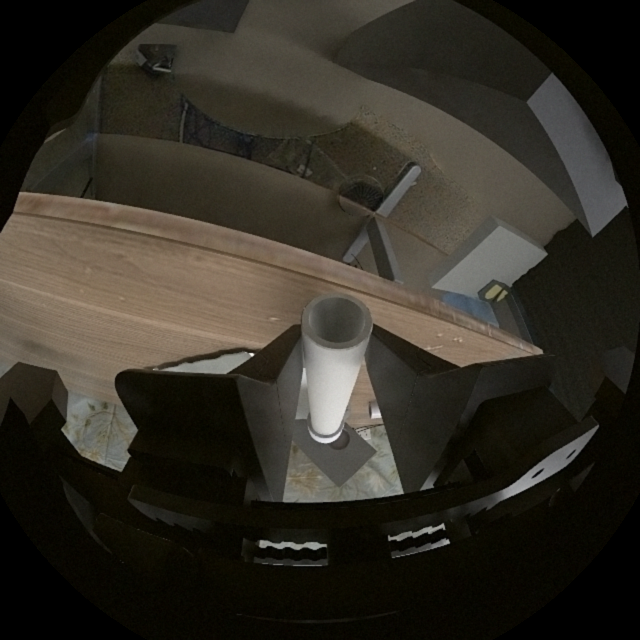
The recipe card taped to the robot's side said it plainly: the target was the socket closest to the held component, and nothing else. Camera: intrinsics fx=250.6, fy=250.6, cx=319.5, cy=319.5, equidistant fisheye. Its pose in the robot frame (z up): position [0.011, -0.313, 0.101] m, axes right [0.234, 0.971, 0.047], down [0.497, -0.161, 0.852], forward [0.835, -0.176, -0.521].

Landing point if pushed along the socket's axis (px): [332, 436]
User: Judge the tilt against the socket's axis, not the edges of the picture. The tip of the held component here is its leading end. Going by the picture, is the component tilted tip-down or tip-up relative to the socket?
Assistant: tip-down
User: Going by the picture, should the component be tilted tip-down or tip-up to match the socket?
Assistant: tip-up
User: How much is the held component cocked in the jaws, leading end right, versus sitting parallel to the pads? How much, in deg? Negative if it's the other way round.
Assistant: 1
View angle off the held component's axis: 12 degrees
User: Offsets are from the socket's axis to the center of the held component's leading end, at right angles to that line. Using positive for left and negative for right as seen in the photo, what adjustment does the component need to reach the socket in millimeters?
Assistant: -8.8 mm
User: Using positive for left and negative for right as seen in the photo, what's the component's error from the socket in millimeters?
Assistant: +8.8 mm
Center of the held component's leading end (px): [325, 427]
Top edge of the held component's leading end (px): [325, 411]
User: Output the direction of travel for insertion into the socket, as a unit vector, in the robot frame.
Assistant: [0.99, -0.13, 0.00]
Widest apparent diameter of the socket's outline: 24 px
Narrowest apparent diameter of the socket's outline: 22 px
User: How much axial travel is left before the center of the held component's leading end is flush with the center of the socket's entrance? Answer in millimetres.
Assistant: Hard to tell from nearly end-on: probably 97 to 136 mm. A look from the side would settle it.
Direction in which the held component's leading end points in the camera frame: [0.00, 0.59, 0.80]
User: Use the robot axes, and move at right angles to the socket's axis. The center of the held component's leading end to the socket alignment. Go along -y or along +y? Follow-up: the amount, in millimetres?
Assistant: +y, 8.5 mm
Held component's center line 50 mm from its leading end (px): [326, 414]
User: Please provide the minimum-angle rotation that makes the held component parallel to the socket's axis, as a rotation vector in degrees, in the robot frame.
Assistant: [1, 5, 6]
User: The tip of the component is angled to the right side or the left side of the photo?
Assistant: It is angled to the left side.
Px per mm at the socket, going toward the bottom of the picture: 0.7
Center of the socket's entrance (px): [338, 438]
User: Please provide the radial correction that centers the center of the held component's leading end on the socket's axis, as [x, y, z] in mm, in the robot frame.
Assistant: [1.1, 8.5, 4.2]
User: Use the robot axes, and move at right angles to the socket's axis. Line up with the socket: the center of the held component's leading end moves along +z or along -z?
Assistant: +z
